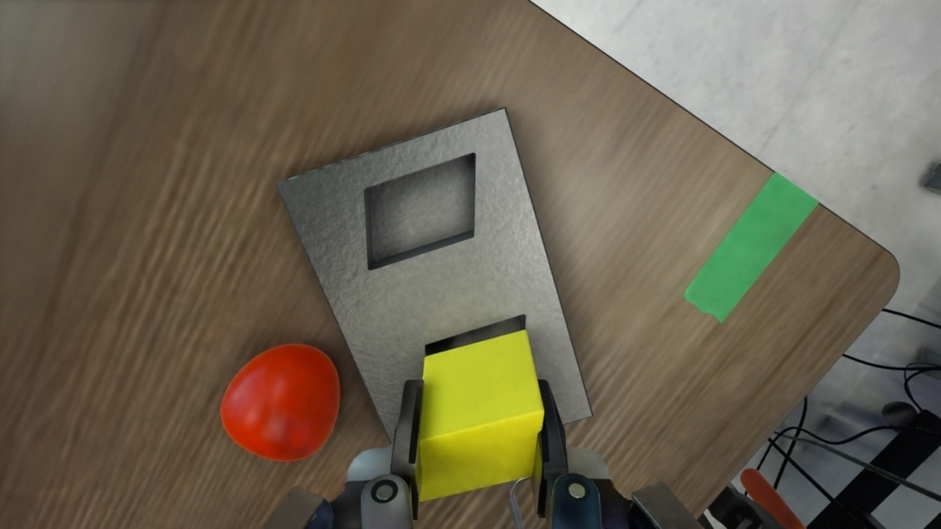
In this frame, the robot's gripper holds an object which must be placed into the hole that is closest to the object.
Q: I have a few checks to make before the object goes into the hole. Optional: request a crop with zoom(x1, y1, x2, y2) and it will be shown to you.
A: zoom(360, 259, 630, 529)
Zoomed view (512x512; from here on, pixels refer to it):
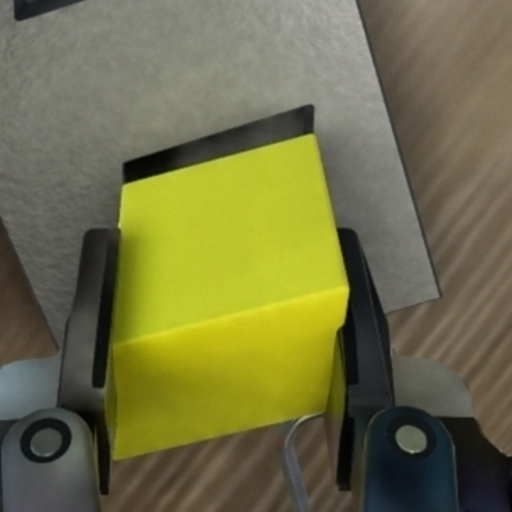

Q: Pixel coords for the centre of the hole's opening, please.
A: (216, 199)

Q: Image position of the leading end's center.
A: (215, 213)

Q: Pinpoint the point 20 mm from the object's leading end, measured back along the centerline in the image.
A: (219, 287)

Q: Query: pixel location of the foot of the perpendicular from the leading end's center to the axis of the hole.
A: (217, 212)

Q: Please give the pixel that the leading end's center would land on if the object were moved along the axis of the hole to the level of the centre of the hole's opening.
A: (214, 201)

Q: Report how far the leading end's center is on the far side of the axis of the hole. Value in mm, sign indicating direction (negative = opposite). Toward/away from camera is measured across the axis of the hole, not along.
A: 0.3

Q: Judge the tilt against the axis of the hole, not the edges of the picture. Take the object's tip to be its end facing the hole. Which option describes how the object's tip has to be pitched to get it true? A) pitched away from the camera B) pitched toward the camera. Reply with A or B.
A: A

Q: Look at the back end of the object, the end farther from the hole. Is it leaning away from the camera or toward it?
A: Away

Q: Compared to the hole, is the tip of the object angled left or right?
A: Right.

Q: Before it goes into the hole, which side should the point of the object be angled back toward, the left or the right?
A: It should be angled back toward the left.

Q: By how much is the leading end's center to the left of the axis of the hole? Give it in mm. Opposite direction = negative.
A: 0.5

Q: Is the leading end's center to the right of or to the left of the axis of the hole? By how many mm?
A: 0.5 mm left
